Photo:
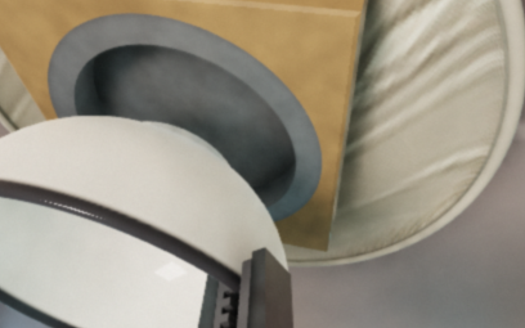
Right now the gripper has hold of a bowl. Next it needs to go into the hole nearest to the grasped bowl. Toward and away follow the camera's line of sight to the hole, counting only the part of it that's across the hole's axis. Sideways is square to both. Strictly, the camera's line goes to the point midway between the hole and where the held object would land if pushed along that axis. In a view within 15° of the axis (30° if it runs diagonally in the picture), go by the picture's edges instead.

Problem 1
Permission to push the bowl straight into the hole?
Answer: No. Shift the bowl 13.0 mm toward the camera. Then guide it straight in.
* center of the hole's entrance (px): (185, 147)
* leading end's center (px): (175, 169)
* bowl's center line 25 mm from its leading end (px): (151, 222)
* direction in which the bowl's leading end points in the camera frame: [0.25, -0.83, 0.50]
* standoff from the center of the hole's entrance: 1.4 mm
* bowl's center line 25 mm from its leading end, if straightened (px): (151, 223)
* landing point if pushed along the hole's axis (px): (177, 166)
